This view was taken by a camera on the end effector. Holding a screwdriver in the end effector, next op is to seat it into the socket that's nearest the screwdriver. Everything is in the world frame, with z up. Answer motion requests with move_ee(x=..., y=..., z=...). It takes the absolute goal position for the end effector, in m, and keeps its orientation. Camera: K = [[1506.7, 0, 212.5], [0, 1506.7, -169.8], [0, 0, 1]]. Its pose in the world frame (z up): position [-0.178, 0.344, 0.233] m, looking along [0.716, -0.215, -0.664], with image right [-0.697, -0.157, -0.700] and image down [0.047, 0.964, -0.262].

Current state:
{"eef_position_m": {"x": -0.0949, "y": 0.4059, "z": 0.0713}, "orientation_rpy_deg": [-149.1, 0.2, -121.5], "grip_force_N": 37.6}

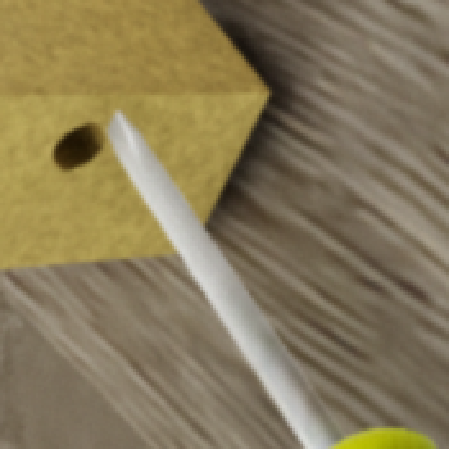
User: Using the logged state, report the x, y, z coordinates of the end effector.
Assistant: {"x": -0.0949, "y": 0.4059, "z": 0.0713}
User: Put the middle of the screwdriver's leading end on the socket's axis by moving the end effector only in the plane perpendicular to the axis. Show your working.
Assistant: Now at {"x": -0.0949, "y": 0.4059, "z": 0.0713}
Move by {"x": 0.0049, "y": 0.0070, "z": -0.0006}
x: -0.0949 + 0.0049 = -0.0900
y: 0.4059 + 0.0070 = 0.4129
z: 0.0713 - 0.0006 = 0.0707
So: move_ee(x=-0.0900, y=0.4129, z=0.0707)
